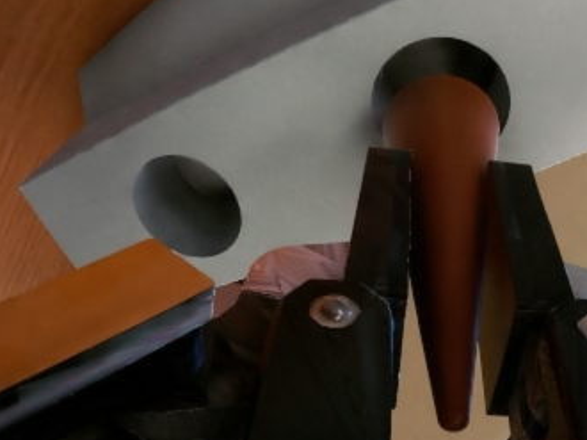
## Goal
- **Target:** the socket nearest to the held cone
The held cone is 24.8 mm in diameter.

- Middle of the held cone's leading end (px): (441,129)
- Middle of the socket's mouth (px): (440,104)
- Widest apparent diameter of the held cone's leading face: 116 px
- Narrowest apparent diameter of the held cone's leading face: 106 px
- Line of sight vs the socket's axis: 23°
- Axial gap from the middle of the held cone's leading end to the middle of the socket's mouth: 1.1 mm
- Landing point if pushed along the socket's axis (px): (441,127)

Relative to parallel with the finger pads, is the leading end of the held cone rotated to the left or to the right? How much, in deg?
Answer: 0°

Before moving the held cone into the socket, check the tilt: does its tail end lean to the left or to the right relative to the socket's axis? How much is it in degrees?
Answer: 0°

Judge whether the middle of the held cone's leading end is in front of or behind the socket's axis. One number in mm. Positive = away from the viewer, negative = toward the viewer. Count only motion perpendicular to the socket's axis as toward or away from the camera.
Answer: +5.3

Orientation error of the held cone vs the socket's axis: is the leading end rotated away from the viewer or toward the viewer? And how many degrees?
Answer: 1° away
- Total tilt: 1°
